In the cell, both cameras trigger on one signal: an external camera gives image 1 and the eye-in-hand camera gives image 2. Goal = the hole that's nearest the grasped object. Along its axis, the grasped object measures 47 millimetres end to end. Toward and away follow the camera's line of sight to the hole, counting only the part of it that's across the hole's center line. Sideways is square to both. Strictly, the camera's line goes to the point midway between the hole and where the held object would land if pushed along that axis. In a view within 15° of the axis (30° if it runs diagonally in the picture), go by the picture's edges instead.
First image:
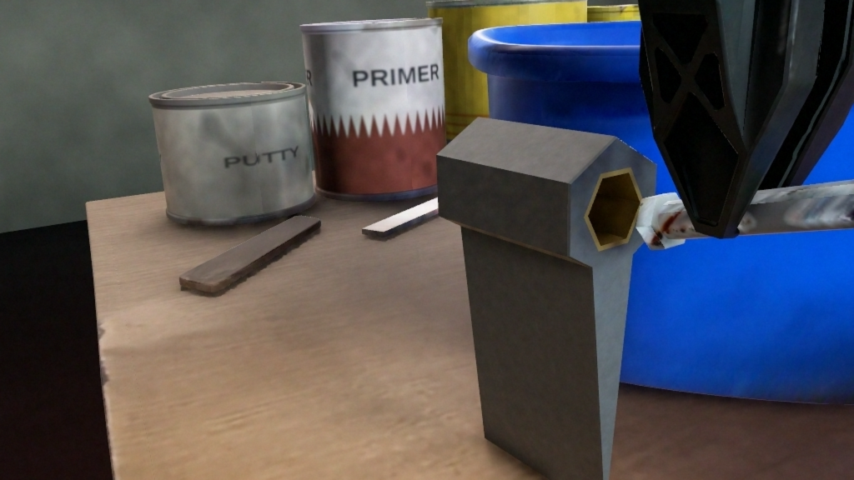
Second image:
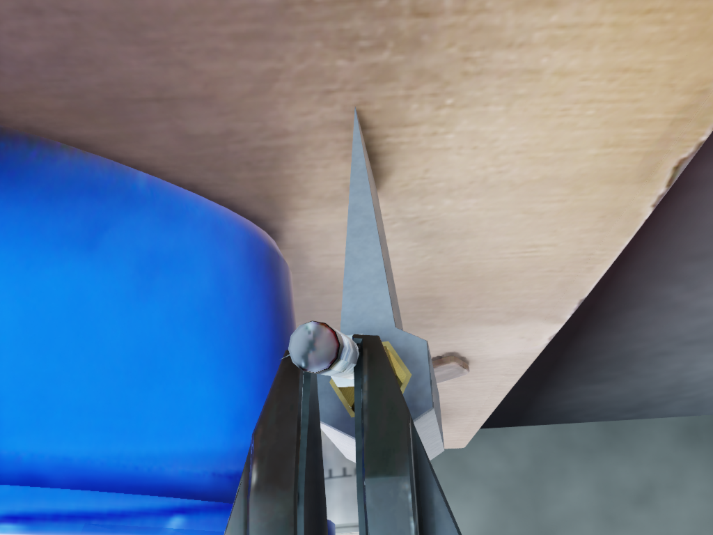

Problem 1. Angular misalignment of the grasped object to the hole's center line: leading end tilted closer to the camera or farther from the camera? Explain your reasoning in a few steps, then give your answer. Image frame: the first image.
If it were straight, the grasped object would be seen about 54° from end-on
It's seen about 48° from end-on
Its back end leans 54 - 48 = 6° closer to the camera, so its leading end points farther from the camera
So: Farther
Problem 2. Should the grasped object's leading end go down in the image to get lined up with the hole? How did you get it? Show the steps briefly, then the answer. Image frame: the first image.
Leading end at (654, 221), hole at (614, 209)
Gap along the axis ≈ 8.1 mm
Pushed straight in, it lands at (622, 214)
Its miss has a component of 3.0 px down in the image
Scale that way ≈ 4.93 px/mm
Offset = 3.0 / 4.93 = 0.6 mm
So: No
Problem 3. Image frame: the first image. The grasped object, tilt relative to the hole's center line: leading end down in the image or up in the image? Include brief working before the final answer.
Leading end at (654, 221)
30 mm back along its center line: (797, 209)
If it were straight, that would be at (801, 257)
The difference has a component of 45.6 px up in the image
At about 6.1 px/mm, that's 45.6 / 6.1 = 7.5 mm
Its back end leans asin(7.5 / 30) = 14° that way, so its leading end points down in the image
So: Down
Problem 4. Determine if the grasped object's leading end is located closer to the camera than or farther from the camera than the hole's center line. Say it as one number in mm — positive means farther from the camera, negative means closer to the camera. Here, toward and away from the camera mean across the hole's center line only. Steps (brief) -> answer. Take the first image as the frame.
The first image: leading end at (654, 221), hole at (614, 209)
The second image: leading end at (352, 361), hole at (370, 378)
Let g be the gap along the axis, d the offset away from the first image's camera, and s the offset downward in the first image
s ≈ 0.6 mm
In the first image it looks 8.0 mm out along the axis: 0.77 g + 0.63 d = 8.0
In the second image it looks -1.7 mm across the axis (right is positive): -0.75 d + 0.66 s = -1.7
Solving: g = 8.1 mm, d = 2.8 mm
So: 2.8
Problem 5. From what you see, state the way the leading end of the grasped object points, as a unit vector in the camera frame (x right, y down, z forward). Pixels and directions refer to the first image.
[-0.53, 0.05, 0.85]
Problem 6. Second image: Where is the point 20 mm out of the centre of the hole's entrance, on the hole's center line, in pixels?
(355, 347)
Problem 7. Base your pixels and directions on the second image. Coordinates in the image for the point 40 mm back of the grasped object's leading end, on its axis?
(320, 349)
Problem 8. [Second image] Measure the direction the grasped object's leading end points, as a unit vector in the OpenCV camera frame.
[0.11, 0.17, 0.98]
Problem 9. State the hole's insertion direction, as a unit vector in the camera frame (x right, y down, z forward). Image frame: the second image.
[0.16, 0.43, 0.89]
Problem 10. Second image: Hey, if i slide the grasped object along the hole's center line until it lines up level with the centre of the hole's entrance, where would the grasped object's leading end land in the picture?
(358, 372)
